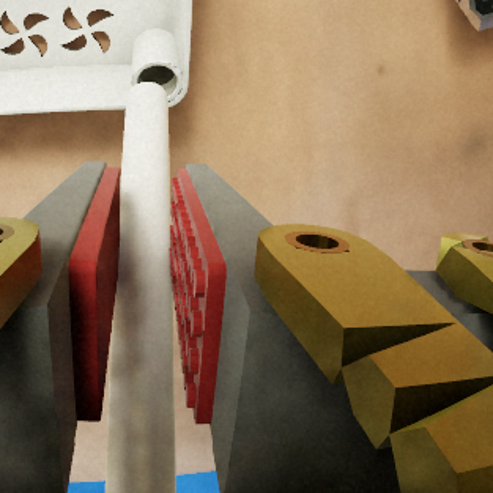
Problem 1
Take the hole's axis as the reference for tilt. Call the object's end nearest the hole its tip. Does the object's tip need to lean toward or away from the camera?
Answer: It needs to lean away from the camera.
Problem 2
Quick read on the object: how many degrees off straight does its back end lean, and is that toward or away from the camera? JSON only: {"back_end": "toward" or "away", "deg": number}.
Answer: {"back_end": "away", "deg": 3}
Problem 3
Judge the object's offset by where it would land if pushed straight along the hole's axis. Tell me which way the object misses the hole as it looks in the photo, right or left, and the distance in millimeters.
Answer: Left, 3 millimeters
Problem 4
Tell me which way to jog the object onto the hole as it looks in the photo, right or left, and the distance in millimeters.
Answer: Right, 3 millimeters
